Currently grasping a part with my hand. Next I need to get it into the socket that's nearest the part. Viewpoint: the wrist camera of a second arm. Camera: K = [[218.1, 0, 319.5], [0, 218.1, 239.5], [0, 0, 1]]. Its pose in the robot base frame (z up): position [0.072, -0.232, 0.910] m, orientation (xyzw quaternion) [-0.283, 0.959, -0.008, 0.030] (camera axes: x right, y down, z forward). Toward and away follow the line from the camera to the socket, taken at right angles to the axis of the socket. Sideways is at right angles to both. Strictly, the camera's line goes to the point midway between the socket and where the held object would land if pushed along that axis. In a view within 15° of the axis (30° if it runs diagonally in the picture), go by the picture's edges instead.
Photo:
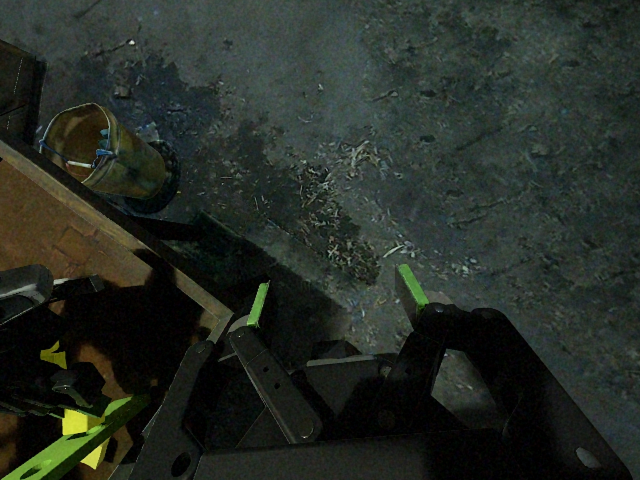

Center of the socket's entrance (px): (87, 431)
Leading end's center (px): (85, 428)
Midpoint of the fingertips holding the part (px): (92, 410)
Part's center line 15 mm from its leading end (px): (84, 416)
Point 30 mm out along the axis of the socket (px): (83, 409)
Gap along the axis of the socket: 8.5 mm
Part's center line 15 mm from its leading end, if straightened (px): (82, 417)
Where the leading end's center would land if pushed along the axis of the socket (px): (86, 434)
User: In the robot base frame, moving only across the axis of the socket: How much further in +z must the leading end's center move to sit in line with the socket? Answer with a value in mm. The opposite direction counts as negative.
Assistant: -6.9
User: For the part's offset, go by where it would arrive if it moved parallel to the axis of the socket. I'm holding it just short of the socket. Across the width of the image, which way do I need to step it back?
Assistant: To the right.
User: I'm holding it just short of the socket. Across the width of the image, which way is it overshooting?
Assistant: To the left.
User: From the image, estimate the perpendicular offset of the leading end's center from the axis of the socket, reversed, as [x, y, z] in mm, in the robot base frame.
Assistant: [4.7, 5.0, -6.9]
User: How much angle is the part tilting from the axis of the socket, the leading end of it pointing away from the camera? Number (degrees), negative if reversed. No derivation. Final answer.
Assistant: -1
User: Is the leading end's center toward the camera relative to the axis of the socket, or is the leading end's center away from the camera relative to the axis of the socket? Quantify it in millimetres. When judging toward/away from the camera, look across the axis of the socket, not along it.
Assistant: Can't tell exactly from this view: somewhere between 20.0 mm toward and 3.0 mm toward. A closer look or another angle would help.
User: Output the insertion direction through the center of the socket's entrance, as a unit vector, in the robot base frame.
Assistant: [-0.73, 0.69, 0.00]
